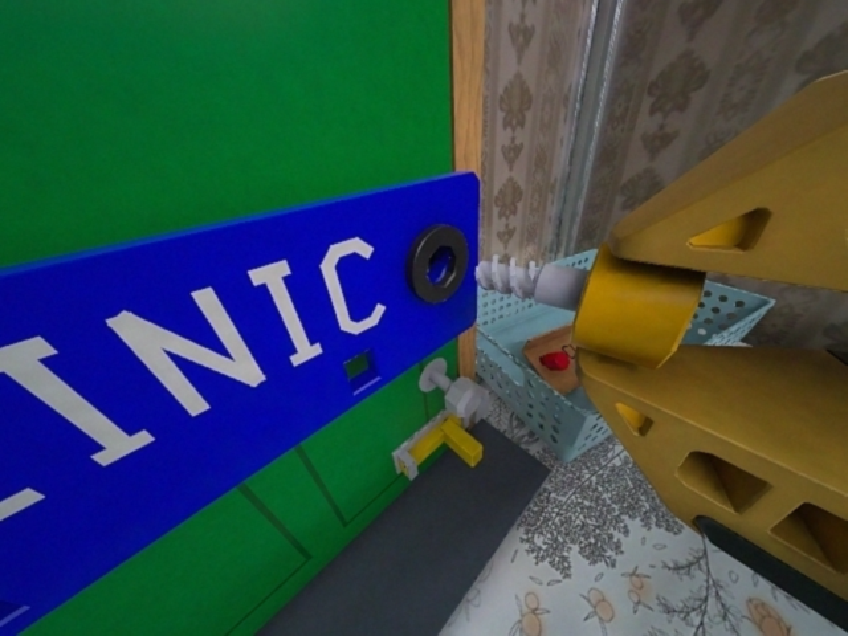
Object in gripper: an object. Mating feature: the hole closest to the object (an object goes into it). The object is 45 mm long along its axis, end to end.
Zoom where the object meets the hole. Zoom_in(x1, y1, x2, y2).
zoom_in(360, 130, 590, 360)
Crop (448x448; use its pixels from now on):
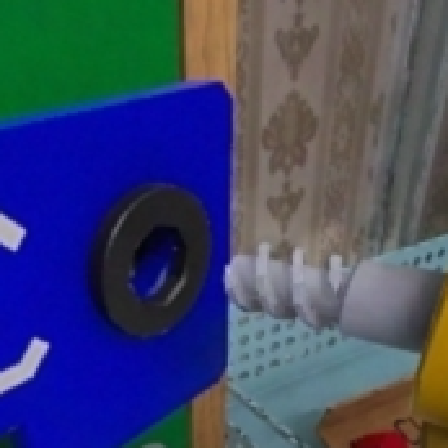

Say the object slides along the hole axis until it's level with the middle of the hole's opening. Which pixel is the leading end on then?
(188, 259)

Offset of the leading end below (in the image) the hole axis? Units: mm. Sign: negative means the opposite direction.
-2

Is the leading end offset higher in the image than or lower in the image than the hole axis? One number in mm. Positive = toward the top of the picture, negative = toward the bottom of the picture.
2

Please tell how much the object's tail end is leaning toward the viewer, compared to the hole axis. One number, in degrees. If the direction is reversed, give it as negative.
-10.4

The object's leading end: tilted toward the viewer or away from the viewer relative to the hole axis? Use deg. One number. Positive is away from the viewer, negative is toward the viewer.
-10.4

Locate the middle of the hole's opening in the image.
(162, 266)

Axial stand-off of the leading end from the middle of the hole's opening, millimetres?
9 mm

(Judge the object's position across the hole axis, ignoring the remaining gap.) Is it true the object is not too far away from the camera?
No

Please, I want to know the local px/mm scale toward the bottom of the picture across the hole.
6.5

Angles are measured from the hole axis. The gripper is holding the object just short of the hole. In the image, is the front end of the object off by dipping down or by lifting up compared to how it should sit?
down

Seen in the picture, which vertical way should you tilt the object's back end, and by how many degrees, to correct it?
Down, 5.2°

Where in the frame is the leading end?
(233, 273)

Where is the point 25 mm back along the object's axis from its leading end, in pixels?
(415, 310)

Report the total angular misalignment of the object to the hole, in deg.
11.6°
